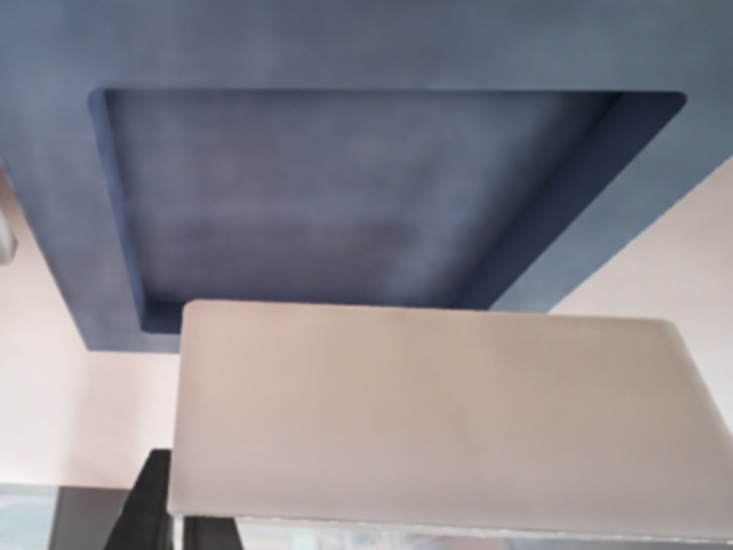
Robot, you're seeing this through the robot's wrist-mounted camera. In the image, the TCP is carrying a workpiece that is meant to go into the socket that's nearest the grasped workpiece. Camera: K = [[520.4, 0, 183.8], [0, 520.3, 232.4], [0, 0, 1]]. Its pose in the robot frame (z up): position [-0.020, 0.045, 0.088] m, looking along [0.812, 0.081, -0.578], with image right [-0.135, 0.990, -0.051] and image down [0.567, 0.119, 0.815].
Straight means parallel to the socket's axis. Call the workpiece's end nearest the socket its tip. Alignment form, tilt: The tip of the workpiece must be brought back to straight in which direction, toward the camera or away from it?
The tip must be brought back 6° away from the camera.
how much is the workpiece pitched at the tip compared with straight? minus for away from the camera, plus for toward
+6°
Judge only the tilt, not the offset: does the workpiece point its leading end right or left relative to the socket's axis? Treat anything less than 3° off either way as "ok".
ok
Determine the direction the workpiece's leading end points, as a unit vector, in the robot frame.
[-0.10, -0.02, -0.99]
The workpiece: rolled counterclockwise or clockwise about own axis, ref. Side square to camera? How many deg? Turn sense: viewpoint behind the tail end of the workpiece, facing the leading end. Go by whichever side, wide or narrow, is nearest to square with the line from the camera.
Clockwise, 18°
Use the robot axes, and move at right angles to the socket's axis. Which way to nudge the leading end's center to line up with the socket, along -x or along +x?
-x
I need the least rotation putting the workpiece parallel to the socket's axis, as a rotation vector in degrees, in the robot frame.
[1, -6, 0]
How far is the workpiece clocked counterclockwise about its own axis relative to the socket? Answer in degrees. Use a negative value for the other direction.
-2
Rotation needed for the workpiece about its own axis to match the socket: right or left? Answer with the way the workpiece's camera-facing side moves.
Left
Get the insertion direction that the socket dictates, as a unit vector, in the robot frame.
[0.00, 0.00, -1.00]
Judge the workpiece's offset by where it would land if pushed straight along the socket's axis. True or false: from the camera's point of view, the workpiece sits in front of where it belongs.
False
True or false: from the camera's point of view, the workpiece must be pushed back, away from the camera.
False
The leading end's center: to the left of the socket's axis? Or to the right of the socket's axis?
Right
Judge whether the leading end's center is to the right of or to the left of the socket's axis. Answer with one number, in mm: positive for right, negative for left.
3.9
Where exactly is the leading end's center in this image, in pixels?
(359, 371)
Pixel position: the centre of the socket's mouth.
(324, 253)
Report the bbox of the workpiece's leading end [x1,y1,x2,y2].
[183, 296, 683, 413]
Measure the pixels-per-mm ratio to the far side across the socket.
2.5
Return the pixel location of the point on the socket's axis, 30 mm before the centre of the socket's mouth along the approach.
(342, 393)
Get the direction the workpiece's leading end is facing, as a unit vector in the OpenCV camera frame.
[0.04, -0.87, 0.49]
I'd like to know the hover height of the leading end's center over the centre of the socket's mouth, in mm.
14.9 mm
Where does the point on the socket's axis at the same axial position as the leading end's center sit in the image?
(332, 317)
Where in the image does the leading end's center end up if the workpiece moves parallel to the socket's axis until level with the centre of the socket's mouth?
(350, 315)
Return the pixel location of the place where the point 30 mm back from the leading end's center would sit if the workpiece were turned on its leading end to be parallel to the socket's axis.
(379, 511)
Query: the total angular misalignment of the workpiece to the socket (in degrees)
6°
